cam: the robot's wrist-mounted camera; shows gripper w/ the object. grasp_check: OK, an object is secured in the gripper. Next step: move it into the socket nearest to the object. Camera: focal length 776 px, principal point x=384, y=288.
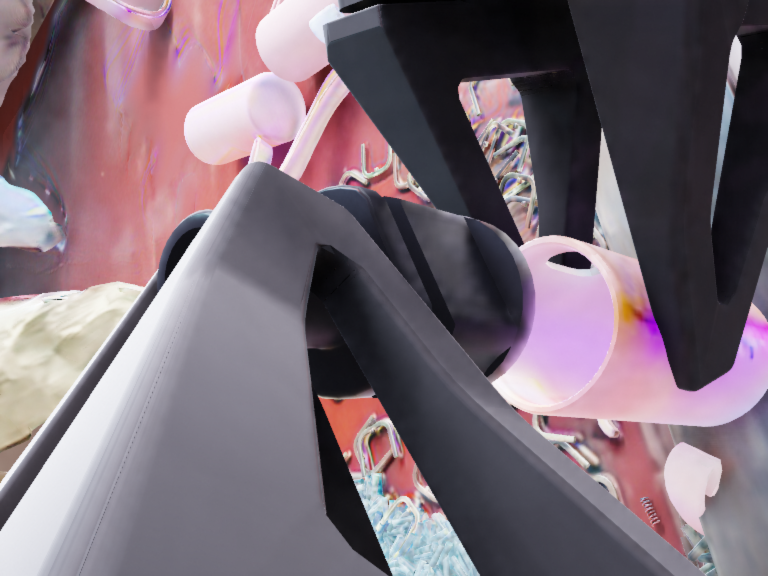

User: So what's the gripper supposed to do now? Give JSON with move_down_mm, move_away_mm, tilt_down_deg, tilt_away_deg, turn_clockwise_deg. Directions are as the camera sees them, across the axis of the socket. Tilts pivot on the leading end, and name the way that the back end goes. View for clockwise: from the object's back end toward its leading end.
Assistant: {"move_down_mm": 0.5, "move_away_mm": -1.6, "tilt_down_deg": -3, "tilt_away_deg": 13, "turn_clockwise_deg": 0}
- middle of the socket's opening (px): x=541, y=323
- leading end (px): x=459, y=304
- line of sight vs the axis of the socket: 38°
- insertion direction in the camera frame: [0.75, 0.15, 0.64]
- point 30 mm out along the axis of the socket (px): x=415, y=299
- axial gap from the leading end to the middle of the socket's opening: 19.1 mm
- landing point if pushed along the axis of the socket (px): x=534, y=319
